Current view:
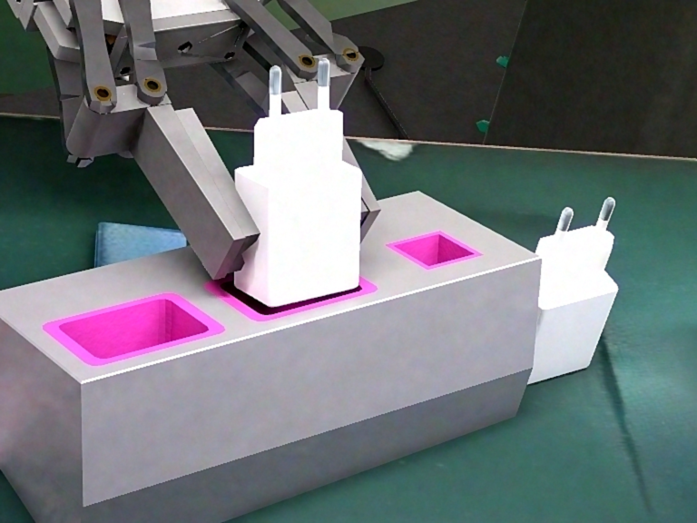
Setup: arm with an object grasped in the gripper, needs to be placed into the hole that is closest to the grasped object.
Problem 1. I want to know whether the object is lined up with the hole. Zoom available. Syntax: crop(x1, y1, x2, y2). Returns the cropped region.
crop(110, 30, 460, 380)
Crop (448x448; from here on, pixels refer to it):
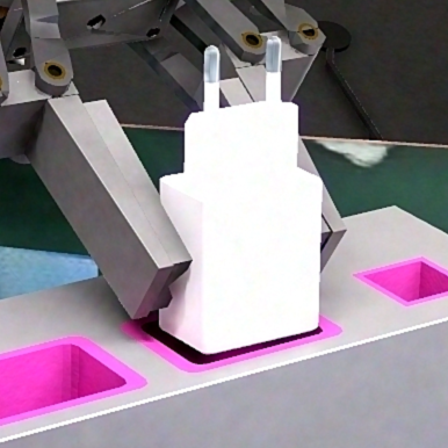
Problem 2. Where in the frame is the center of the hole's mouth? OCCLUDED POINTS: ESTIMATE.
(231, 328)
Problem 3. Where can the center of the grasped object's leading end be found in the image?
(238, 328)
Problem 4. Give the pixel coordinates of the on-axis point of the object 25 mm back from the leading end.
(240, 241)
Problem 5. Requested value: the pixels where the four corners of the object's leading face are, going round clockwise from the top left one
(155, 327), (270, 301), (322, 329), (205, 357)
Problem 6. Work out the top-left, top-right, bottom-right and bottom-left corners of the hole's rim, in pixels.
(135, 325), (265, 292), (327, 331), (196, 366)
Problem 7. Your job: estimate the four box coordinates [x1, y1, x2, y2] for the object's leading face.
[155, 301, 322, 357]
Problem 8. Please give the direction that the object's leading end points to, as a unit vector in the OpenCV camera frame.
[-0.02, 0.94, 0.35]
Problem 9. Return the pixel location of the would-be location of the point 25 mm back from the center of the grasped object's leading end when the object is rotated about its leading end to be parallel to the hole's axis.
(241, 243)
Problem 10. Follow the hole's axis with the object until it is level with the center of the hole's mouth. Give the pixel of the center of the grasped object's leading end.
(238, 332)
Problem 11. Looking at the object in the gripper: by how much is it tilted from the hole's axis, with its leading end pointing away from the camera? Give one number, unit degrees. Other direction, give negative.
-3.4
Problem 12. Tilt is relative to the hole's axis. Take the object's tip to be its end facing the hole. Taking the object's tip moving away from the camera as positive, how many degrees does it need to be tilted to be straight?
3.4°
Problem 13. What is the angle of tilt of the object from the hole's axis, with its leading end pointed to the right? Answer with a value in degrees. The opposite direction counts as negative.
0.7
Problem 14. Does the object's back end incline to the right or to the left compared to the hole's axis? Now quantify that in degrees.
0.7 degrees left
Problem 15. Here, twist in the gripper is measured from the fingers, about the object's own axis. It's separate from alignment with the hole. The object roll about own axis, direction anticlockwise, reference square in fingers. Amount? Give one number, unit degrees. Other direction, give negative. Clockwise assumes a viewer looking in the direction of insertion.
-0.4
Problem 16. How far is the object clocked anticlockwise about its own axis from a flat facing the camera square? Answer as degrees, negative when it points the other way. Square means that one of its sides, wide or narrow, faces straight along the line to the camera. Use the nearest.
34.0
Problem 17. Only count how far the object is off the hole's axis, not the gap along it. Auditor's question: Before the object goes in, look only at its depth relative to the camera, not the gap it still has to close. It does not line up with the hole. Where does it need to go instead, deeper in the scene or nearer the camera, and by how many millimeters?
Deeper in the scene, 2.1 mm
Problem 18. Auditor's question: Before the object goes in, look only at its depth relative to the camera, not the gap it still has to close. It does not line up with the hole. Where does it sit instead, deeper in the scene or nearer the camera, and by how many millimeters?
Nearer the camera, 2.1 mm
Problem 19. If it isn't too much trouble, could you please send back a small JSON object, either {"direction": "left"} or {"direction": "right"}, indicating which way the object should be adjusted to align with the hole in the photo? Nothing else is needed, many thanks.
{"direction": "left"}
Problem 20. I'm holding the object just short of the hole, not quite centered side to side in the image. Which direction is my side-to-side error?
Rightward.
